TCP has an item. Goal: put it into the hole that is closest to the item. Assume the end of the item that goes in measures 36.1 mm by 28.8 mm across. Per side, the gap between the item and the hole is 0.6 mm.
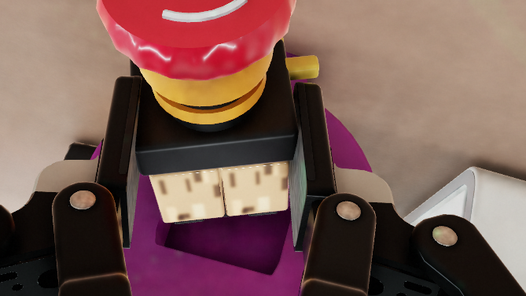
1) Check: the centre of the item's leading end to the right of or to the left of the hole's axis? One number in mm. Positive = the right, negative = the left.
0.0
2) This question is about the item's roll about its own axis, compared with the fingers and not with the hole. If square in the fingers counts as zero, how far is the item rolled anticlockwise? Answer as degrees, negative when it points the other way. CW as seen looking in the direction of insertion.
5.9
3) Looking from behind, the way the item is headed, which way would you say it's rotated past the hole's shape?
Counterclockwise.
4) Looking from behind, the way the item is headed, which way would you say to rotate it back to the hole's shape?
Clockwise.
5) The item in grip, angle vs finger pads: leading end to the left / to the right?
right
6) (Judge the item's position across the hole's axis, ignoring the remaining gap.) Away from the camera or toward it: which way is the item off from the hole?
away
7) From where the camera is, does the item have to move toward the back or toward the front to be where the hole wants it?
front
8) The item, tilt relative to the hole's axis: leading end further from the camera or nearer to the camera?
nearer
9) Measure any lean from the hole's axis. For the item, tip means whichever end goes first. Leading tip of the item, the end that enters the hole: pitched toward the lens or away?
Toward the lens
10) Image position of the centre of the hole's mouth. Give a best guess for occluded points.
[227, 211]
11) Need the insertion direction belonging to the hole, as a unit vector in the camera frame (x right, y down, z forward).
[0.00, 0.35, 0.93]
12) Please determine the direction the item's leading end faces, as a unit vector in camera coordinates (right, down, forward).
[0.02, 0.52, 0.86]
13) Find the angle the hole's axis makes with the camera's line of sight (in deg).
17.6 deg
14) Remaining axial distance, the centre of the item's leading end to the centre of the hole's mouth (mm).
4.1 mm
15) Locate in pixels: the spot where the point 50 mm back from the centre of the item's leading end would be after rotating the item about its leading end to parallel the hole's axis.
[212, 111]
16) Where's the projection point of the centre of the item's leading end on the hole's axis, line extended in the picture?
[226, 207]
